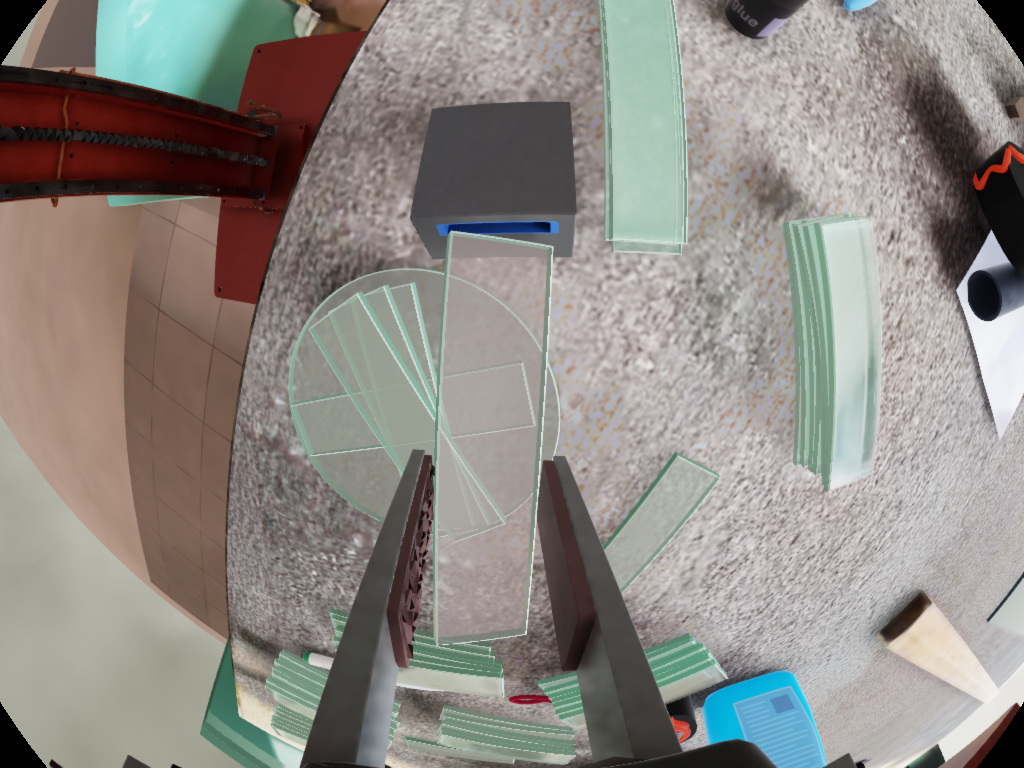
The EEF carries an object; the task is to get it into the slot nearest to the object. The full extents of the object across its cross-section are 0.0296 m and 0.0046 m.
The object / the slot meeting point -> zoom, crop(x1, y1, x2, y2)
crop(290, 190, 850, 750)
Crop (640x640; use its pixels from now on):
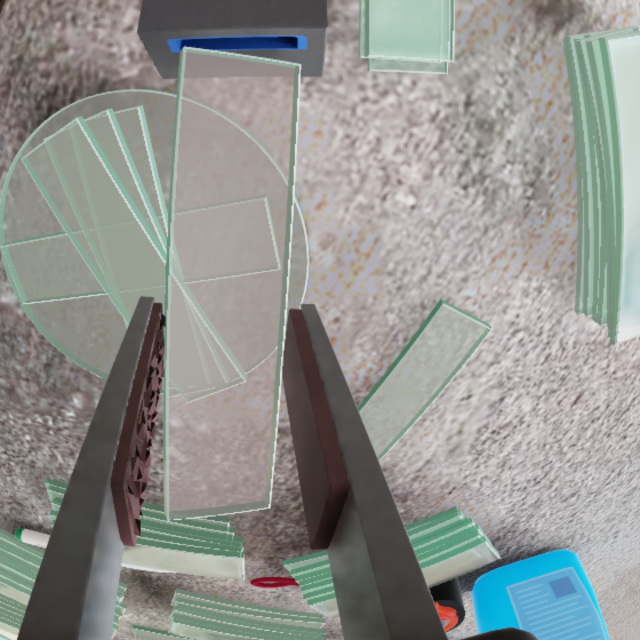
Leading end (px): (242, 56)
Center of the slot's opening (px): (236, 43)
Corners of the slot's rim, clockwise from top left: (175, 39), (297, 36), (297, 48), (179, 51)
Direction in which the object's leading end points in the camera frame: [0.06, -1.00, -0.04]
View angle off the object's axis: 73°
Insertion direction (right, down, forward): [0.04, -0.98, 0.20]
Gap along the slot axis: 5.1 mm
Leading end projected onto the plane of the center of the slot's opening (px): (243, 39)
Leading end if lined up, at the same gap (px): (235, 60)
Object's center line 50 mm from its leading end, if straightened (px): (231, 264)
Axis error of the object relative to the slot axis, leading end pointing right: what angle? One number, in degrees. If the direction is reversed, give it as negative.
1
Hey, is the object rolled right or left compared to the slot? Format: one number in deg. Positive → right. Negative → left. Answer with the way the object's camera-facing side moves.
24
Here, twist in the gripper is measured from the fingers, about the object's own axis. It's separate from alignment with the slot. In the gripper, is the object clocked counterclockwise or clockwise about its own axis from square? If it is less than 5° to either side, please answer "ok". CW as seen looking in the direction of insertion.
Clockwise
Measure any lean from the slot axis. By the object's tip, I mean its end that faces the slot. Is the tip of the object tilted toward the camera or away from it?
toward
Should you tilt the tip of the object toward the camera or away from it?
away
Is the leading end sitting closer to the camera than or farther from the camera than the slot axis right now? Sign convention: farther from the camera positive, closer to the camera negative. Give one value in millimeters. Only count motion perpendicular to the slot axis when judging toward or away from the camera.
-1.9
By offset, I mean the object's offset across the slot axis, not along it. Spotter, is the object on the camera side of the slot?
Yes
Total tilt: 14°
